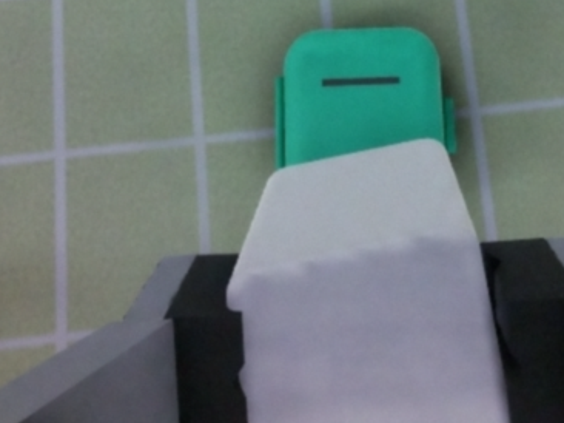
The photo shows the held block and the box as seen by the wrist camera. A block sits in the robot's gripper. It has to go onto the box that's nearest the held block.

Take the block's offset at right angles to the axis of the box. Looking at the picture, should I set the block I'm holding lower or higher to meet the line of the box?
higher
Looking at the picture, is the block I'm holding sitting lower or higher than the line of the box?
lower
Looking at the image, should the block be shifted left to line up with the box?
Yes
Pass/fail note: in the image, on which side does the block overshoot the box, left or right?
Right
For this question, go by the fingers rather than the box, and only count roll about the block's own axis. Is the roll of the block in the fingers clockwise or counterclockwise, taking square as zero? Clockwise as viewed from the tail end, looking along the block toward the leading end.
Counterclockwise
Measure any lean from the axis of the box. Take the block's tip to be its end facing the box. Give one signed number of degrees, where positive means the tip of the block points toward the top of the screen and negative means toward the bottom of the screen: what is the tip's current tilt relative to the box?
11
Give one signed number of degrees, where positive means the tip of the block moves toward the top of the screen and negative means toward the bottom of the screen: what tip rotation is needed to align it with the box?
-11
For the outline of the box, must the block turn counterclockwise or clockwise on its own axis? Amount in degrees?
Clockwise, 9 deg
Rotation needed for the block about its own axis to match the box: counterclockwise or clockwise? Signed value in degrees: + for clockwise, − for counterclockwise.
9
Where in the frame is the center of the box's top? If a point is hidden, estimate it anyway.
[363, 133]
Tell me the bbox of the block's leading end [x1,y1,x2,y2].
[261, 132, 474, 343]
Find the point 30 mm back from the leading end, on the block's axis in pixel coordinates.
[377, 351]
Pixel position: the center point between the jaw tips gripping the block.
[372, 284]
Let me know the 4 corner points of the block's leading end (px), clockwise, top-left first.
[261, 168], [442, 132], [474, 306], [296, 343]
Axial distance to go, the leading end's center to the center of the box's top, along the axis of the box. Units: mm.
Hard to tell when looking along the axis: probably 23 to 37 mm. A look from the side would settle it.
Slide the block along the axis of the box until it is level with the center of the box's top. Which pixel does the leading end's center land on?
[368, 201]
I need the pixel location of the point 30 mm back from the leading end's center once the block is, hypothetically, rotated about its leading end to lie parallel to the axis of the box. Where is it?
[369, 303]
